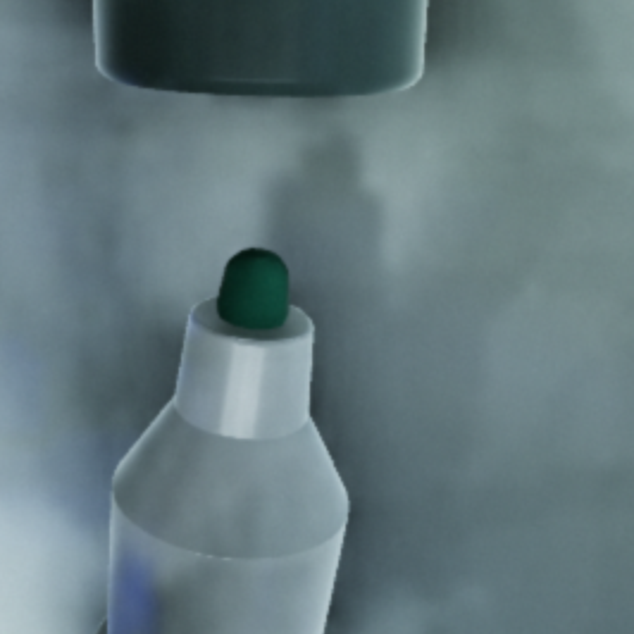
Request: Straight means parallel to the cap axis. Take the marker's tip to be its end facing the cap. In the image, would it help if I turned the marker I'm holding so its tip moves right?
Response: No
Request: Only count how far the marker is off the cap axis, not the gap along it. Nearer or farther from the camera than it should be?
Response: nearer
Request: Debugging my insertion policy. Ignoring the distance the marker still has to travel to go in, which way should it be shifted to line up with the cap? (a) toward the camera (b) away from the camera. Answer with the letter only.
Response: b
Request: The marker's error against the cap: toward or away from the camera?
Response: Toward
